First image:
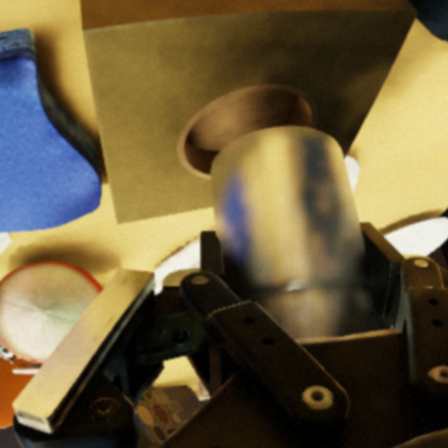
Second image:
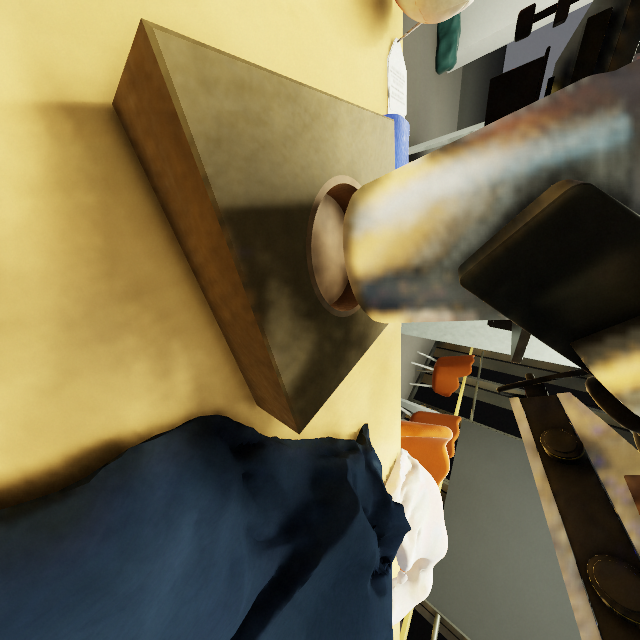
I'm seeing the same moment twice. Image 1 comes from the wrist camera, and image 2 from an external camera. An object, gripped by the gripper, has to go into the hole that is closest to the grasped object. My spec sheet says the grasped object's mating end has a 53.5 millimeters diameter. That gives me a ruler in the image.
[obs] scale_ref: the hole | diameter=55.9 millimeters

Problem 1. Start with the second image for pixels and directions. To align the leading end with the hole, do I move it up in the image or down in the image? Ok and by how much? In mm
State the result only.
4 mm up

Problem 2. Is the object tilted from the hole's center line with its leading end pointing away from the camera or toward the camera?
Toward

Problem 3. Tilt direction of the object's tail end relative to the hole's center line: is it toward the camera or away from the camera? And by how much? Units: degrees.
6° away

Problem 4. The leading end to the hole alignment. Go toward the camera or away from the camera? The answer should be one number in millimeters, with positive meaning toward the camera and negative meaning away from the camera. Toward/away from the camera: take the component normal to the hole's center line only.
-6
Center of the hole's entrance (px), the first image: (249, 137)
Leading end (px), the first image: (275, 154)
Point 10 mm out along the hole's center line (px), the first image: (256, 156)
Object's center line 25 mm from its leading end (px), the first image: (284, 213)
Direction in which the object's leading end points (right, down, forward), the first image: [-0.08, -0.92, 0.38]
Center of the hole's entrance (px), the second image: (350, 252)
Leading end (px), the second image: (368, 261)
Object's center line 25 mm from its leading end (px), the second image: (435, 245)
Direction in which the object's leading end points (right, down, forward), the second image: [-0.82, 0.06, 0.58]
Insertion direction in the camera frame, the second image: [-0.78, -0.15, 0.61]
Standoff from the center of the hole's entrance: 12 mm
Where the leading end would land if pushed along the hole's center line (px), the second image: (343, 261)
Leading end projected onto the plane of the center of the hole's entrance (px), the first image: (265, 131)

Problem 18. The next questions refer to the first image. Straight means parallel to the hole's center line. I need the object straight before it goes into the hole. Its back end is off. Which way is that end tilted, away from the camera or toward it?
Away from the camera.

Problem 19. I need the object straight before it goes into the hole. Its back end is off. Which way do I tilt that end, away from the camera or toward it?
Toward the camera.
